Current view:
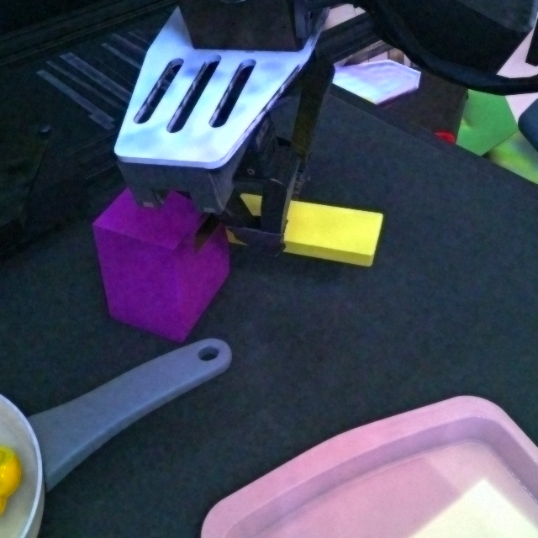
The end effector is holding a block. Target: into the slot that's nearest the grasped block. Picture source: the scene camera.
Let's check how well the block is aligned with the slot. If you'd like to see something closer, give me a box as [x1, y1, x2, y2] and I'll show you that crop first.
[110, 100, 410, 400]
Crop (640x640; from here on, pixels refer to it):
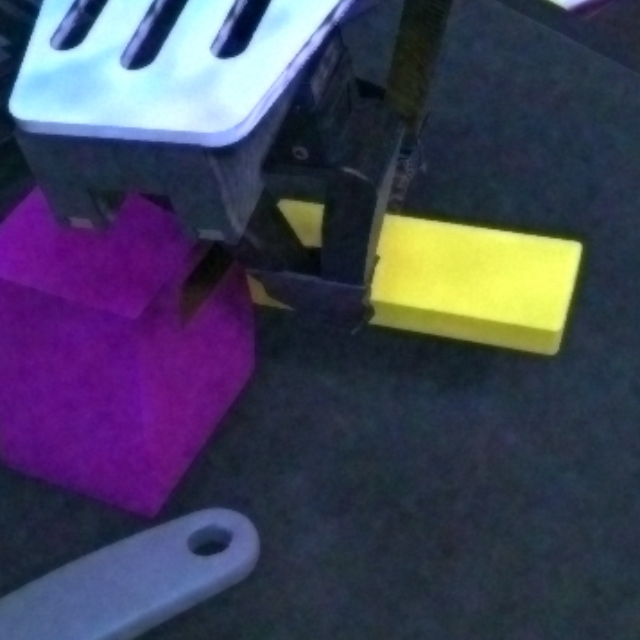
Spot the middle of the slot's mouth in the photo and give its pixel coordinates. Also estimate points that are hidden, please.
(210, 270)
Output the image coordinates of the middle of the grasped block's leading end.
(264, 249)
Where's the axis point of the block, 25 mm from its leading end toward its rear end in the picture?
(360, 265)
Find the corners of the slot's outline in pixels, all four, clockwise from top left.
(236, 215), (237, 255), (184, 326), (181, 285)
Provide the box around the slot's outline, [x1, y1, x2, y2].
[181, 215, 237, 326]
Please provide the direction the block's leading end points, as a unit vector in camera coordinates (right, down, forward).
[-0.94, -0.17, 0.29]
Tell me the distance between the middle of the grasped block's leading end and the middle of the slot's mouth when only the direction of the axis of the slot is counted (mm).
4.1
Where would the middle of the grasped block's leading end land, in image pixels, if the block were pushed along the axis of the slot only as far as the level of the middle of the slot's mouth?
(248, 245)
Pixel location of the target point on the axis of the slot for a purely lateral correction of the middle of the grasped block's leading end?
(226, 274)
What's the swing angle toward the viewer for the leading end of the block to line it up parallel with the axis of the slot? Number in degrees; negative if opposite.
0.6
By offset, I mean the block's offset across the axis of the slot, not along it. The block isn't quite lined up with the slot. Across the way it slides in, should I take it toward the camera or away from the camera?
toward
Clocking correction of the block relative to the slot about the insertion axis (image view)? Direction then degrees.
CW 12.5 deg
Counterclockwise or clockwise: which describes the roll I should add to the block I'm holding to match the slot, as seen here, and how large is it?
Clockwise, 12.5°.
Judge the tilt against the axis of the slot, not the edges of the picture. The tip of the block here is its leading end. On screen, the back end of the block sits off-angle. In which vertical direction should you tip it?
Down
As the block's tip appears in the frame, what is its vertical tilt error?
Tip tilted down
